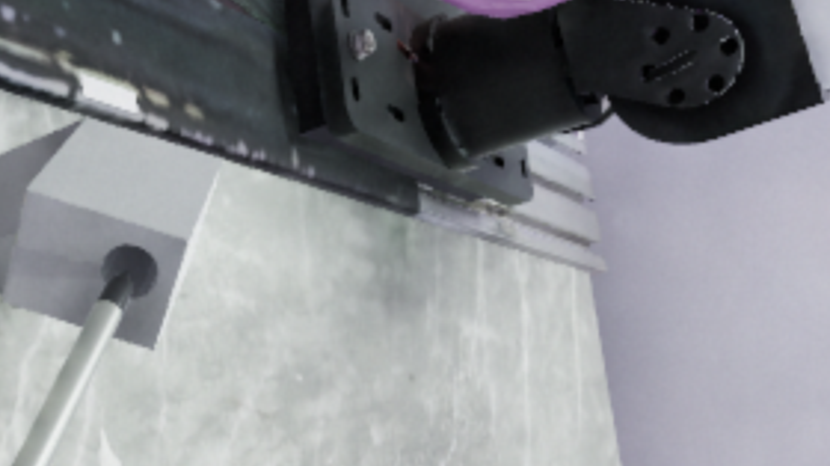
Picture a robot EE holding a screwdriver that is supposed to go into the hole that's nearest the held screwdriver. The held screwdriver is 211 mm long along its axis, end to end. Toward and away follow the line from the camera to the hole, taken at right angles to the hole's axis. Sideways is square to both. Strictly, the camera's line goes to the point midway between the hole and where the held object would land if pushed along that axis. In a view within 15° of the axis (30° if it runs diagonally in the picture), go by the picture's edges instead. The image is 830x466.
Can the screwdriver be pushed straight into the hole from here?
Not yet. Tilt the screwdriver's back end 15 degrees to the near side, pivoting on its leading end. Then slide it straight in.
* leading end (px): [126, 272]
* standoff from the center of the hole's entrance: 0.8 mm
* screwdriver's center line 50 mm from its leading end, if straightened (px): [71, 380]
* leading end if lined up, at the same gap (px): [128, 273]
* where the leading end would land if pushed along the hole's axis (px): [127, 270]
